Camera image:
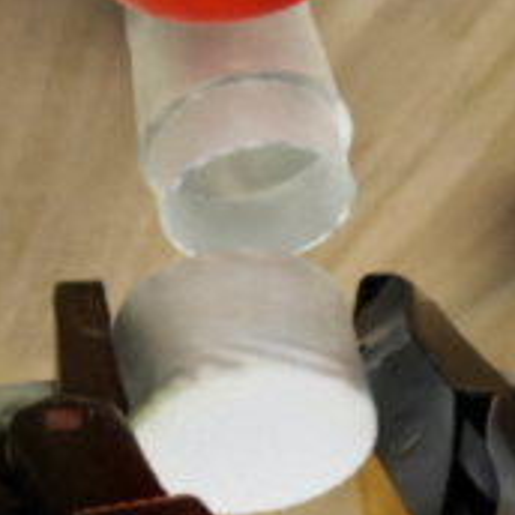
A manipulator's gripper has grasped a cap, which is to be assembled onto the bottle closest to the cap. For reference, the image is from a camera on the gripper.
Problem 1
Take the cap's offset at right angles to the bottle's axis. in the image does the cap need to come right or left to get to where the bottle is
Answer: right

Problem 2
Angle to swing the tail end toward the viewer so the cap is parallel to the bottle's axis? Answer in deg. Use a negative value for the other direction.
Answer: -6

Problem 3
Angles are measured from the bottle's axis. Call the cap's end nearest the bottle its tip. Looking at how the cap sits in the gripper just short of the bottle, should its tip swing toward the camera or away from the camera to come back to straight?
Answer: Its tip should swing 6° toward the camera.

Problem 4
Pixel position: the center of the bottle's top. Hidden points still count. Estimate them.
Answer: x=256, y=208

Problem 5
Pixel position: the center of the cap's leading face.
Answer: x=228, y=329

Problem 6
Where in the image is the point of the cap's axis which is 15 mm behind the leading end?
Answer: x=246, y=418

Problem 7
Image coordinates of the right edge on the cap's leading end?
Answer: x=348, y=307

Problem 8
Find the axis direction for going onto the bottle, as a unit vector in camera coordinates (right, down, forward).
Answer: [-0.03, -0.76, 0.65]

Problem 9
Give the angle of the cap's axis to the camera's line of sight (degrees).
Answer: 51

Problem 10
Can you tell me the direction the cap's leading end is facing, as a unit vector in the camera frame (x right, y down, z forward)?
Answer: [-0.04, -0.68, 0.73]

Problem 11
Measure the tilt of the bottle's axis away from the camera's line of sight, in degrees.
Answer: 51

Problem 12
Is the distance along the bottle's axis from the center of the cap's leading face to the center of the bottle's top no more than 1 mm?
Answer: no

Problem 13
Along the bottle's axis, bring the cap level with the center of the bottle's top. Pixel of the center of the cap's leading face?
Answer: x=209, y=211
